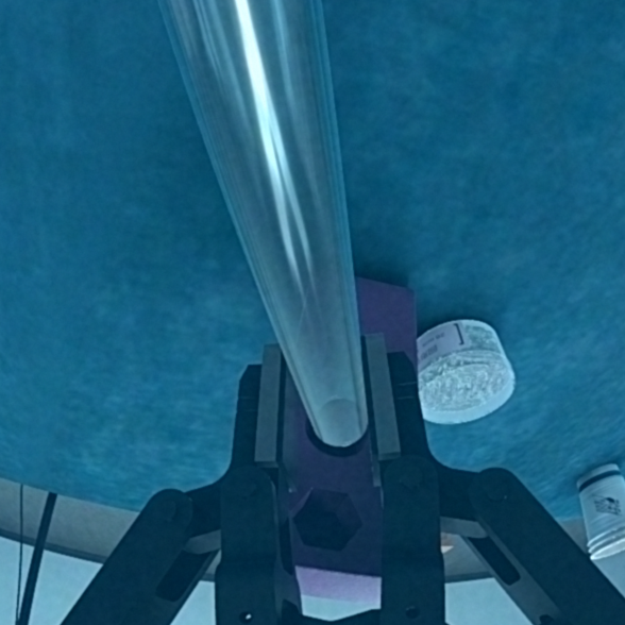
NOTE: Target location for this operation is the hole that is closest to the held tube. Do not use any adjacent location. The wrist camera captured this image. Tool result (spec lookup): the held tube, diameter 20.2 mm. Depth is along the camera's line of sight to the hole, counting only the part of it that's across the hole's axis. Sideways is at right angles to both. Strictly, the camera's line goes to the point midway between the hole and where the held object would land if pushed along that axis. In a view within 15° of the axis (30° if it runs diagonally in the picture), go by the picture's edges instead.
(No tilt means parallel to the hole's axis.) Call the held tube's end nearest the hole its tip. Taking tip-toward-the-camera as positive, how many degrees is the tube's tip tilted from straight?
-19 degrees
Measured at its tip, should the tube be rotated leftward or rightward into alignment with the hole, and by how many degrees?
Leftward, 12°
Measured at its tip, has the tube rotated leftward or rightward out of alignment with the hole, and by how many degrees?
Rightward, 12°
